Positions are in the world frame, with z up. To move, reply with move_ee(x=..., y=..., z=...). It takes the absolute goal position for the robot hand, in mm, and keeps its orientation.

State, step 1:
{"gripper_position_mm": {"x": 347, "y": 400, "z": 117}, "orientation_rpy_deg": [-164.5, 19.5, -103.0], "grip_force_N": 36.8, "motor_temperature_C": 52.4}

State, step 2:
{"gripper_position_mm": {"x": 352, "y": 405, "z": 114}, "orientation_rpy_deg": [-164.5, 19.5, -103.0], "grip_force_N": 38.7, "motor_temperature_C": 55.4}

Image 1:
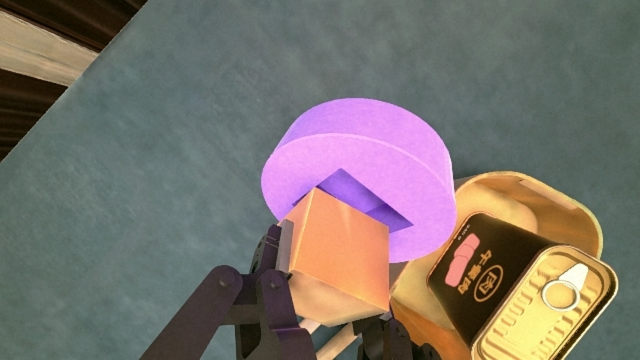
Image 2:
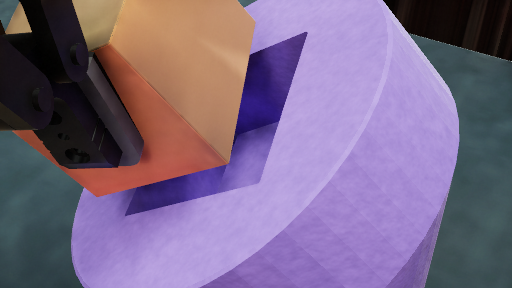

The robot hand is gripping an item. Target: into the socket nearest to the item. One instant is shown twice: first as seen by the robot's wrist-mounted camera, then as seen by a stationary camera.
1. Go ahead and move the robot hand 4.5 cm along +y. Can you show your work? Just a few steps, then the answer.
Now at {"x": 352, "y": 405, "z": 114}
Move by {"x": 0, "y": 45, "z": 0}
x: 352 + 0 = 352
y: 405 + 45 = 450
z: 114 + 0 = 114
So: move_ee(x=352, y=450, z=114)
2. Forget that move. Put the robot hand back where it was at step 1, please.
move_ee(x=347, y=400, z=117)
